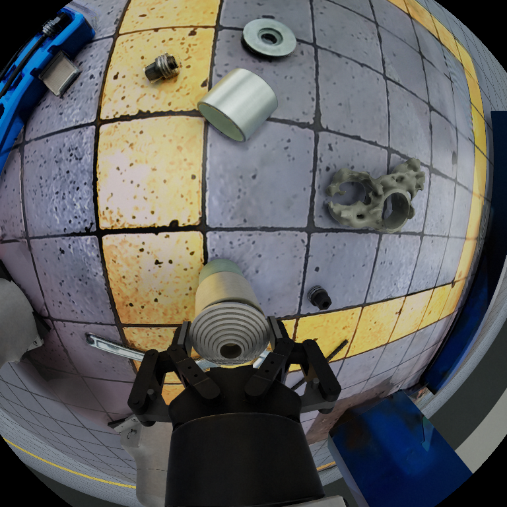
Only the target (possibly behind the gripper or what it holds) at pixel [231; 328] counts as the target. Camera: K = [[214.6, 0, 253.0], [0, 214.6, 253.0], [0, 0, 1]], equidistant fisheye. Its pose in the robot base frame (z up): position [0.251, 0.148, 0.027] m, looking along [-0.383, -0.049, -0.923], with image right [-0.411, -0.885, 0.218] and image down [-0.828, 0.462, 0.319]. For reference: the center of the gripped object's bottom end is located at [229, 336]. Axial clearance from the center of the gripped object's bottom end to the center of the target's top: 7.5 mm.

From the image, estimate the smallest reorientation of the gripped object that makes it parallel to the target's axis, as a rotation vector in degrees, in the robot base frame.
[4, -4, 0]
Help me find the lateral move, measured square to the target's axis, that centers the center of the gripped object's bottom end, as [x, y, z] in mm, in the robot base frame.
[1.2, -3.1, 0.0]
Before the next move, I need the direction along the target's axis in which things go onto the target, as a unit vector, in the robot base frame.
[0.00, 0.00, -1.00]
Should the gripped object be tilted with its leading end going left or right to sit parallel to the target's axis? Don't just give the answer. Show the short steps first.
Leading end at [229, 336]
20 mm back along its center line: [230, 350]
If it were straight, that would be at [233, 350]
The difference has a component of 2.1 px left
At about 1.17 px/mm, that's 2.1 / 1.17 = 1.8 mm
Its back end leans asin(1.8 / 20) = 5° that way, so its leading end points right
Final answer: Left
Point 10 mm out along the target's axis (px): [232, 335]
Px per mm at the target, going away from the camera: 0.8
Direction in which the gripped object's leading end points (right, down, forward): [-0.12, -0.30, 0.95]
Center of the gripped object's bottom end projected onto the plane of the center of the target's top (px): [228, 331]
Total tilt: 6°
